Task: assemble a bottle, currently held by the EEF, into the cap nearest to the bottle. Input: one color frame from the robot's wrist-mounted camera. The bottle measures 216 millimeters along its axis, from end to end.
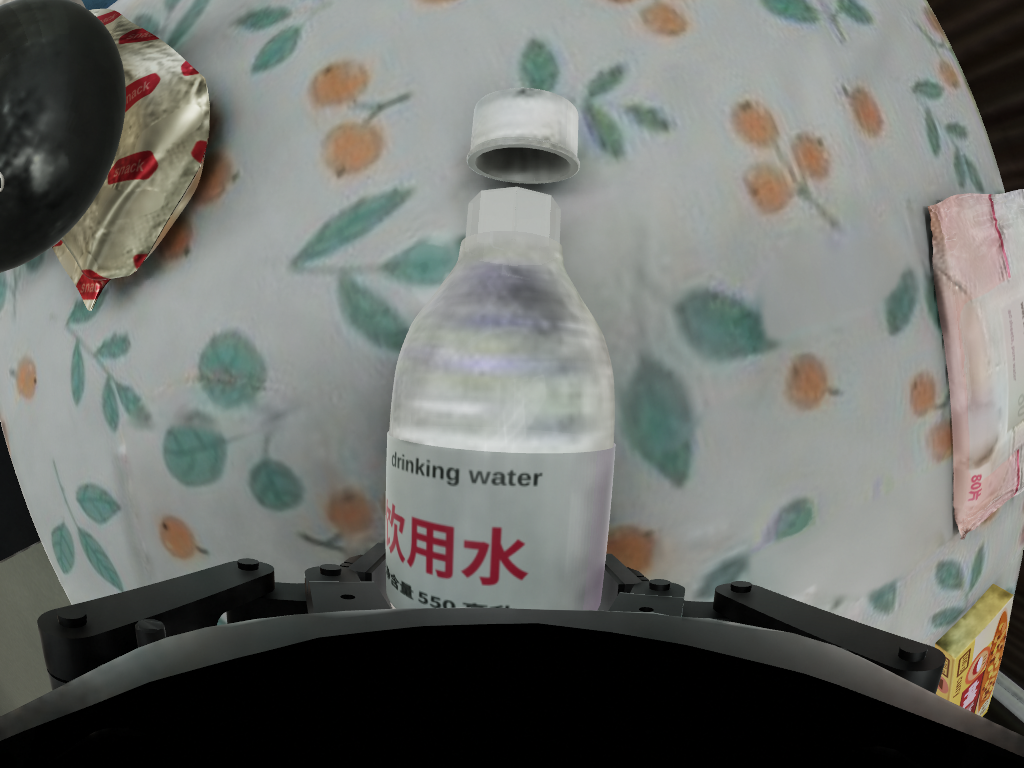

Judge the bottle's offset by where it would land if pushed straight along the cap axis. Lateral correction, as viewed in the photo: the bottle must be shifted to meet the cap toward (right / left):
Right
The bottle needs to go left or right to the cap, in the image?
Right
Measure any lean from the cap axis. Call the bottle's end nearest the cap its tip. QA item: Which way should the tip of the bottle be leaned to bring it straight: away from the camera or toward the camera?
The tip should be leaned 6° toward the camera.
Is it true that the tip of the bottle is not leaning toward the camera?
Yes
